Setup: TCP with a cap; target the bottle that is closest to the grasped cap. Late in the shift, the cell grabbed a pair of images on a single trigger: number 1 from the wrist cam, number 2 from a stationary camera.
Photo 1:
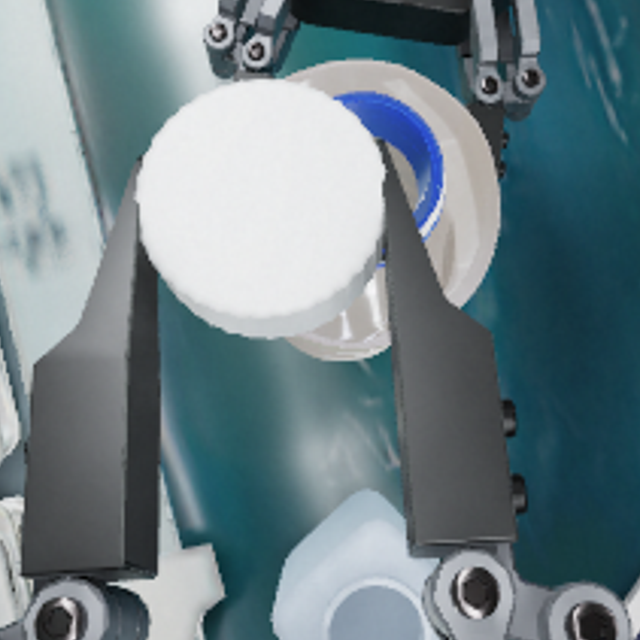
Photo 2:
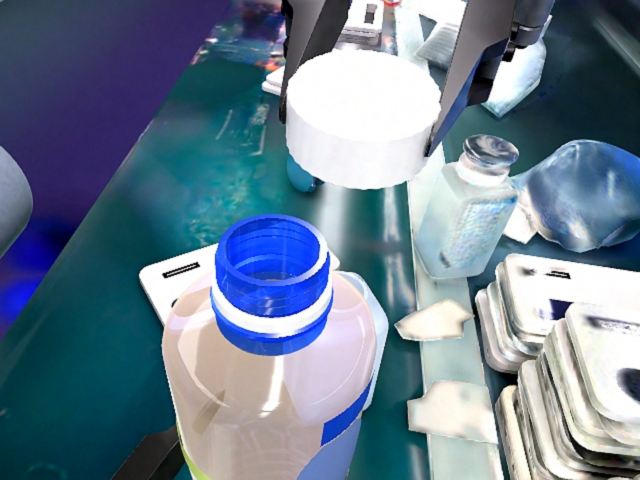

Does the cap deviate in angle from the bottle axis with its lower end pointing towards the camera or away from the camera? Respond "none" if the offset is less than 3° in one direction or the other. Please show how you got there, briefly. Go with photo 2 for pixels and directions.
If it were straight, the cap would be seen about 61° from end-on
It's seen about 52° from end-on
Its rear end leans 61 - 52 = 9° towards the camera, so its lower end points away from the camera
So: away

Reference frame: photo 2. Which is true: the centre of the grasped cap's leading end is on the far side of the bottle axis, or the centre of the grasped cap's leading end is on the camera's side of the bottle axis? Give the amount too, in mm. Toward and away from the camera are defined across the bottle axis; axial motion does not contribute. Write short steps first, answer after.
Photo 2: lower end at (358, 140), bottle at (273, 247)
Photo 1: lower end at (270, 224), bottle at (363, 166)
Let g be the gap along the axis, d the offset away from photo 2's camera, and s the offset to the right in photo 2
s ≈ 20.1 mm
In photo 2 it looks 27.6 mm out along the axis: 0.75 g + 0.65 d - 0.06 s = 27.6
In photo 1 it looks -11.5 mm out along the axis: 0.22 g - 0.86 d - 0.46 s = -11.5
Solving: g = 29.6 mm, d = 10.2 mm
So: 10.2 mm to the far side

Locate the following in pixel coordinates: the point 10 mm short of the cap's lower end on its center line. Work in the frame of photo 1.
(264, 203)

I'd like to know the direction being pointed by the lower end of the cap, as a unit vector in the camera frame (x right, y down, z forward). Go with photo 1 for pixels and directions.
[0.00, 0.28, 0.96]

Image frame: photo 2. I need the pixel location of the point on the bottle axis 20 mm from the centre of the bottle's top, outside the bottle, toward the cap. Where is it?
(274, 186)

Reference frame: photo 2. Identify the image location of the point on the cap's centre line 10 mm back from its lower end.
(362, 107)

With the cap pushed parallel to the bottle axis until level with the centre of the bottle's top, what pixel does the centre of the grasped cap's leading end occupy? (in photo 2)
(346, 229)

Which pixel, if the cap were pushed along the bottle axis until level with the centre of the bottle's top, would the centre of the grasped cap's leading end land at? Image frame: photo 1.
(279, 249)
